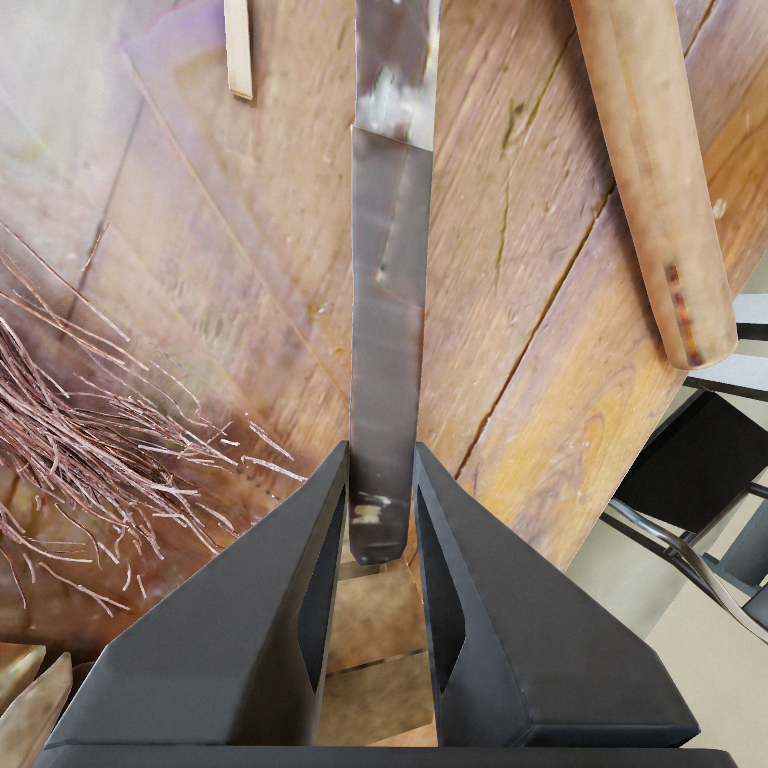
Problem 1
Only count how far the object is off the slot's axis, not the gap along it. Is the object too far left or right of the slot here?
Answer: right
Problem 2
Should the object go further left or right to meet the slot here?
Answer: left
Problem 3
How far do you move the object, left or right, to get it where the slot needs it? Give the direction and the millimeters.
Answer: 10.0 mm left
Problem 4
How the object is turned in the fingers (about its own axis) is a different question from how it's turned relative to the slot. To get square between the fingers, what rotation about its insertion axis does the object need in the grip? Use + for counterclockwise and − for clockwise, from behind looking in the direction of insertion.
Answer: -9°
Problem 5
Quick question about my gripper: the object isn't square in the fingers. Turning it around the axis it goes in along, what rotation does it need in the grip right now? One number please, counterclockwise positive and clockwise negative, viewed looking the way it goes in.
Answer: -9°
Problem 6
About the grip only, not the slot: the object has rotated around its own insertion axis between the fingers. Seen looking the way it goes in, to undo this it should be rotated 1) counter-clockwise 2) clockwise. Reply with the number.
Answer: 2
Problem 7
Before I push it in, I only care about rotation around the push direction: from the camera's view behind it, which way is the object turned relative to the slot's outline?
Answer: Clockwise
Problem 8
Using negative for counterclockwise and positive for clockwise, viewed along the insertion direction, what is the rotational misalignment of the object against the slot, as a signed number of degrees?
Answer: +5°
